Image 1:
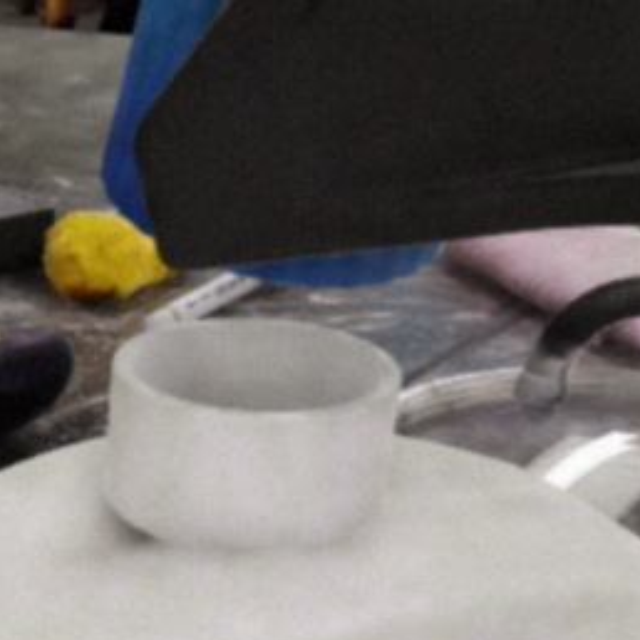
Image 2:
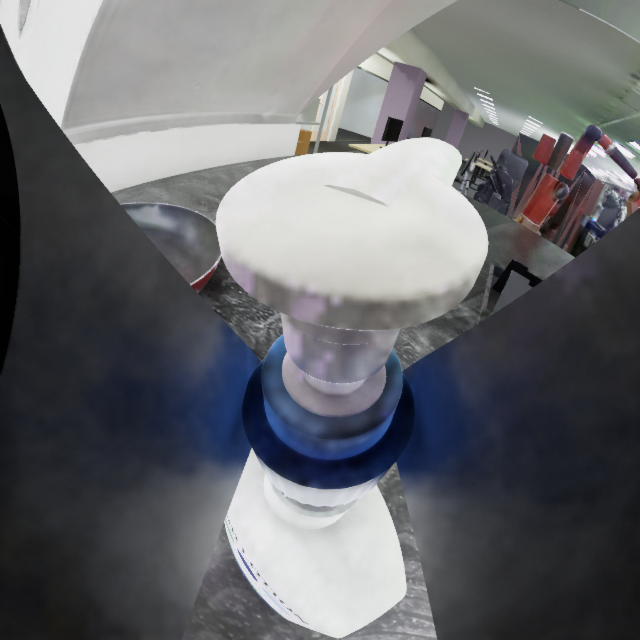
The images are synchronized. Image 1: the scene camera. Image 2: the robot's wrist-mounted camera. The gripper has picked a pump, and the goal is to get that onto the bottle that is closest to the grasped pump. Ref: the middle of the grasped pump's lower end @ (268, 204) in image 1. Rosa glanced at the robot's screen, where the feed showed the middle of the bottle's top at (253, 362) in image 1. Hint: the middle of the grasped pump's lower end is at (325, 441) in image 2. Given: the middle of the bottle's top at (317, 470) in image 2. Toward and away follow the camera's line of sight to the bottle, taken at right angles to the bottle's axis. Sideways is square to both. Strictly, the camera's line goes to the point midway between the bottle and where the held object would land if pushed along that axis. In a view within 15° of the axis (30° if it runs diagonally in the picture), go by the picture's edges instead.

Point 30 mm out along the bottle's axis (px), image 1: (289, 30)
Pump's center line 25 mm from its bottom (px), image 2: (332, 389)
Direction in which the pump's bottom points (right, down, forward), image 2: [-0.03, 0.65, 0.76]
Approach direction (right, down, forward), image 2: [-0.22, 0.75, 0.63]
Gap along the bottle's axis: 15.6 mm
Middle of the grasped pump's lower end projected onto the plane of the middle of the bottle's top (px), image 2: (311, 469)
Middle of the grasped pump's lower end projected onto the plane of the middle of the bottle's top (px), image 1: (251, 369)
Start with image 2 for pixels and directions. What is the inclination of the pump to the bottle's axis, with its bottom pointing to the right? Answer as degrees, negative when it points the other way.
6
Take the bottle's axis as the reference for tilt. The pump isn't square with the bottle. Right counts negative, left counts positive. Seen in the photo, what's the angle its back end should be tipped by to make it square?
-6°
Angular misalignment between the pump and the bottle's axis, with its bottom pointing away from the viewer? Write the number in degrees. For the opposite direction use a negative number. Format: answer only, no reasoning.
13
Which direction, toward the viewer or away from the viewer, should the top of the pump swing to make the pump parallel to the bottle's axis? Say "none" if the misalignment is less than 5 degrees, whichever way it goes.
Away
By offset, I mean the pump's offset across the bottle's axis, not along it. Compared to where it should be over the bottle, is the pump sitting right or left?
left
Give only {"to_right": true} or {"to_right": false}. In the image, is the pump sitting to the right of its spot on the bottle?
{"to_right": false}
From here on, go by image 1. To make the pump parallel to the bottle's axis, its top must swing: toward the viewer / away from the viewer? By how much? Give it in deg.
10 degrees away
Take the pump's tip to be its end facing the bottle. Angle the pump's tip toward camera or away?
toward
